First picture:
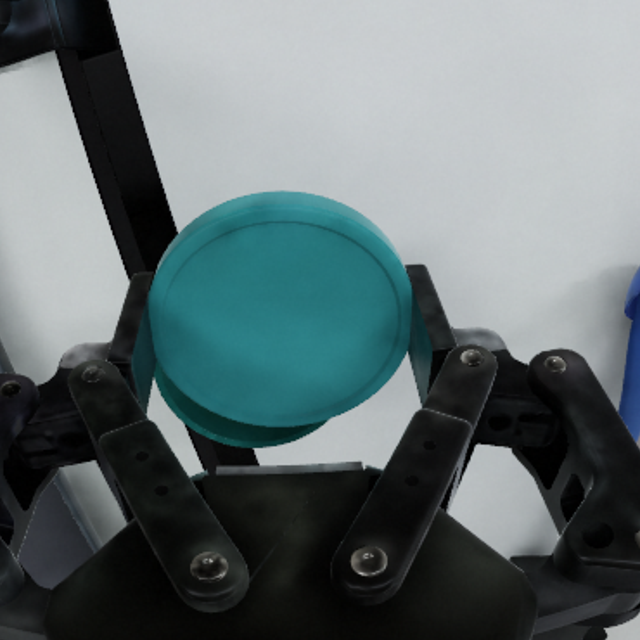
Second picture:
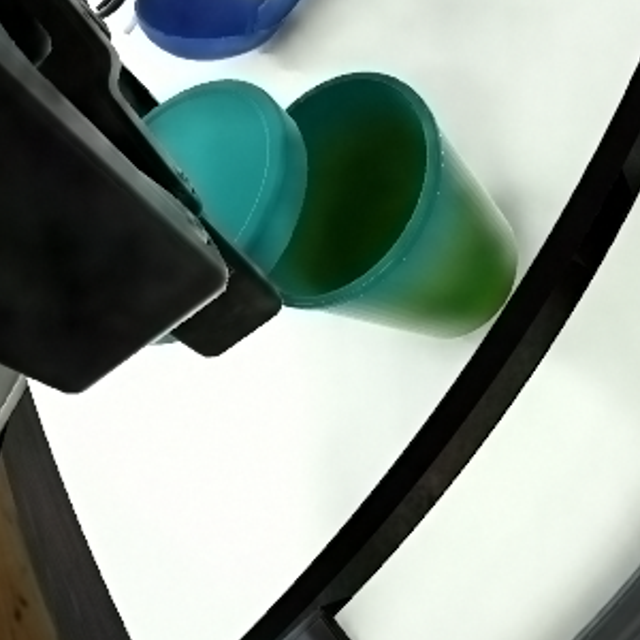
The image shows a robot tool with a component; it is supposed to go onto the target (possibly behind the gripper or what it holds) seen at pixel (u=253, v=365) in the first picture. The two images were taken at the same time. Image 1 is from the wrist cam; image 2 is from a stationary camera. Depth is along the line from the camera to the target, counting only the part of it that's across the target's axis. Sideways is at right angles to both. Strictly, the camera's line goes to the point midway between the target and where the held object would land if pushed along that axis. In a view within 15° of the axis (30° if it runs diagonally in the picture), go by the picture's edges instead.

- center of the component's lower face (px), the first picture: (280, 310)
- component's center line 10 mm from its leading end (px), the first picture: (281, 330)
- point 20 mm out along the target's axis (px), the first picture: (252, 395)
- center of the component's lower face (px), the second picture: (187, 212)
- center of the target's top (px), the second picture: (321, 181)
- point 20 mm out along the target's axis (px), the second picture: (268, 148)
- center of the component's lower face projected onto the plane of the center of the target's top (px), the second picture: (243, 237)
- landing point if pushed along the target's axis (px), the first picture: (279, 285)
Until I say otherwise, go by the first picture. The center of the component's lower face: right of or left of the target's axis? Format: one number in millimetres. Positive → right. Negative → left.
8.1
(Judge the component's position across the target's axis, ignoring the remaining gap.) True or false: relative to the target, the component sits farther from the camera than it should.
False
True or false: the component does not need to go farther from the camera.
False
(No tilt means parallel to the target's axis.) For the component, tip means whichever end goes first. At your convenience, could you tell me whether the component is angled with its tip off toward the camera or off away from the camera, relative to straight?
Toward
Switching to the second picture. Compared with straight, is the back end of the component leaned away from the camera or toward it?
Toward the camera
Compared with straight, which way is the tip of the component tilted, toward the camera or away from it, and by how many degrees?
Away from the camera, 4°
